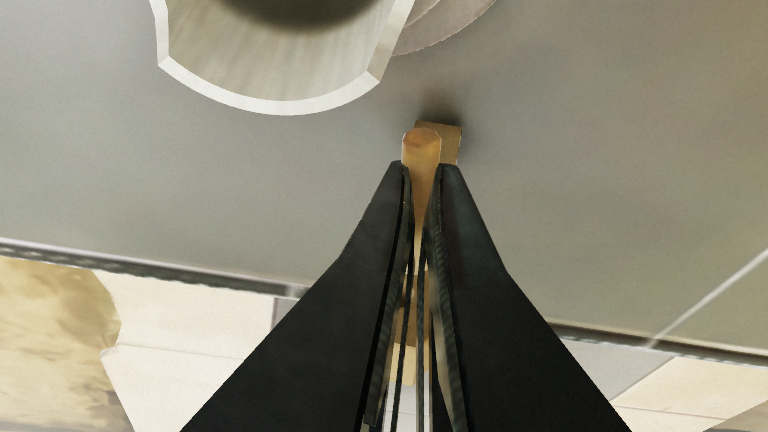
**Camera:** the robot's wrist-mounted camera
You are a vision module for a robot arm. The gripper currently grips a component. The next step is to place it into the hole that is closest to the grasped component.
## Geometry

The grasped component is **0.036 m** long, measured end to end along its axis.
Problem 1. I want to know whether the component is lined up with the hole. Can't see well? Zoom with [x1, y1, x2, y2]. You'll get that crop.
[350, 140, 590, 380]
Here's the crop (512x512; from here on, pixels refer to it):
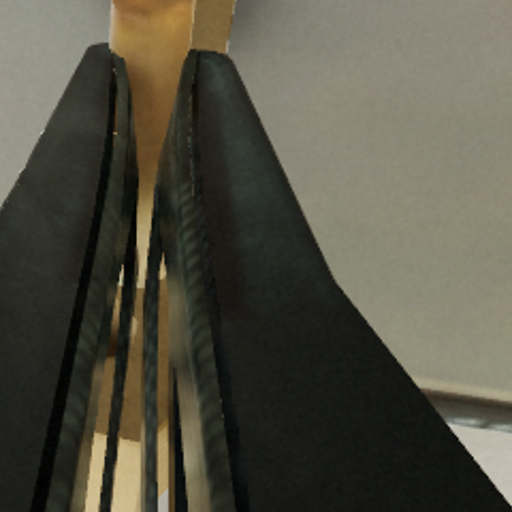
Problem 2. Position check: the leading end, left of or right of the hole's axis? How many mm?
Right, 3.5 mm
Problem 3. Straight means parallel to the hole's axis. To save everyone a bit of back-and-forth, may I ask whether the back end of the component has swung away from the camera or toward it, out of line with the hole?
Away
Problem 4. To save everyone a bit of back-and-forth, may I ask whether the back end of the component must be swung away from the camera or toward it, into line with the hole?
Toward
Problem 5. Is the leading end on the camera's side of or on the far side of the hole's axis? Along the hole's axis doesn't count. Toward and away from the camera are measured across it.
Camera's side
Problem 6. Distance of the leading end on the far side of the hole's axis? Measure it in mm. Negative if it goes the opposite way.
-2.7
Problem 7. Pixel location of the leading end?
[134, 267]
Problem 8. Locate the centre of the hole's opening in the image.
[98, 325]
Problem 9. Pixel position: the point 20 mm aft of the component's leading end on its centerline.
[143, 131]
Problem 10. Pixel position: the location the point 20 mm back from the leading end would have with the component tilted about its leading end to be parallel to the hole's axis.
[146, 144]
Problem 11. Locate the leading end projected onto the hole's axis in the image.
[103, 244]
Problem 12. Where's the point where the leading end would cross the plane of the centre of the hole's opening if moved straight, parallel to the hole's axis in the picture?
[126, 347]
